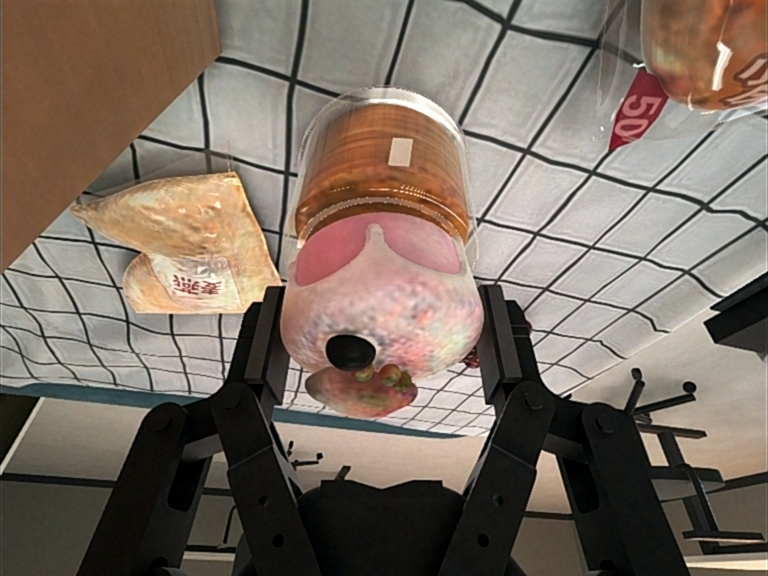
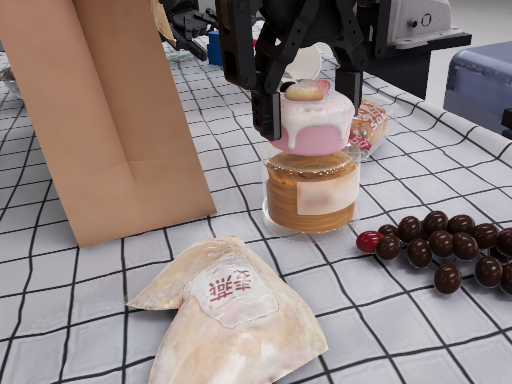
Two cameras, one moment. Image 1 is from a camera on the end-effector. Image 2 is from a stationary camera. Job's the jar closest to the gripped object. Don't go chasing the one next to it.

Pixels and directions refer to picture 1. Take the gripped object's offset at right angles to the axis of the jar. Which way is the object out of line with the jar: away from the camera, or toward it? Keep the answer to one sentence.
It is out of line toward the camera.
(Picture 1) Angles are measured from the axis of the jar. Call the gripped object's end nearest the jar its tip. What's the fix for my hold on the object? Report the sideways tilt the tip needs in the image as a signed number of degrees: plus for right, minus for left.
6°
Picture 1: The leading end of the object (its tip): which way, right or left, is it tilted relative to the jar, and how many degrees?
Left, 6°
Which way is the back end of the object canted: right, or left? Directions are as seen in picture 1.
It's canted right.
